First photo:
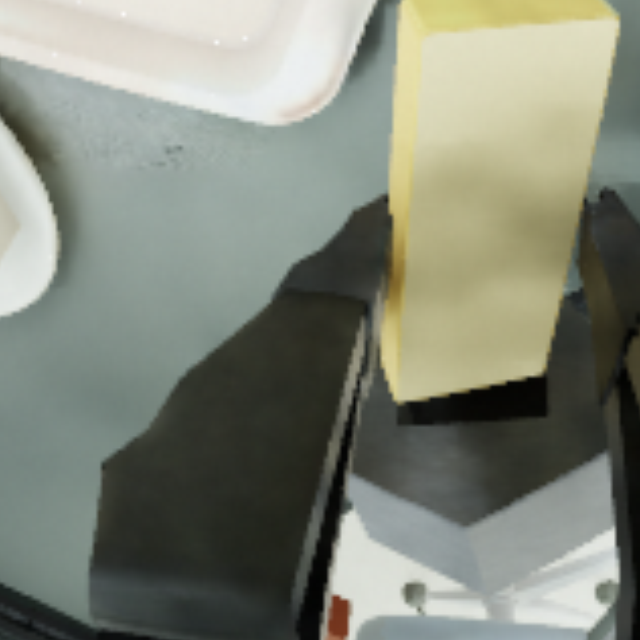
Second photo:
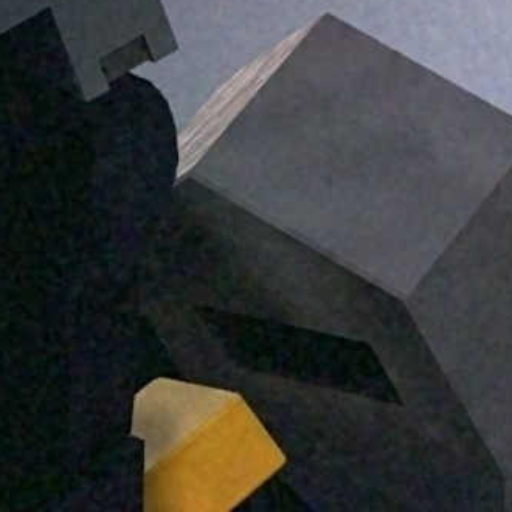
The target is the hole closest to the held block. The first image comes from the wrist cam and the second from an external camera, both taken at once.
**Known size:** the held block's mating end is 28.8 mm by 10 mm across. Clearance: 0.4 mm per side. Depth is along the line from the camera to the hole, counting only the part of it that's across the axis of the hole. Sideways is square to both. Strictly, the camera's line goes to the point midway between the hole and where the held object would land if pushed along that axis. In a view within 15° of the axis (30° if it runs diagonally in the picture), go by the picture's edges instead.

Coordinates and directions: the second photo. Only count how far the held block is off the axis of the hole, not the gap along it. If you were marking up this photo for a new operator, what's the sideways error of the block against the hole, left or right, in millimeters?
Left, 2 mm
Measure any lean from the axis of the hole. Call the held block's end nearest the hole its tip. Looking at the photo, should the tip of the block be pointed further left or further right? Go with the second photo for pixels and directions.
It should be pointed further left.
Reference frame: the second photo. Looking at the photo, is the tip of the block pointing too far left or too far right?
It's pointing too far right.
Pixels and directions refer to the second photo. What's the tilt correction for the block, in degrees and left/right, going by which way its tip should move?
10° left
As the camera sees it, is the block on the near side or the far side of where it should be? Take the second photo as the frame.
the near side
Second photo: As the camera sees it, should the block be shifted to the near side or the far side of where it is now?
the far side
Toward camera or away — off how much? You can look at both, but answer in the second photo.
1 mm toward the camera.
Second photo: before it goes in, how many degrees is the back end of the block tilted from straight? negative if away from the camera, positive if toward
-10°
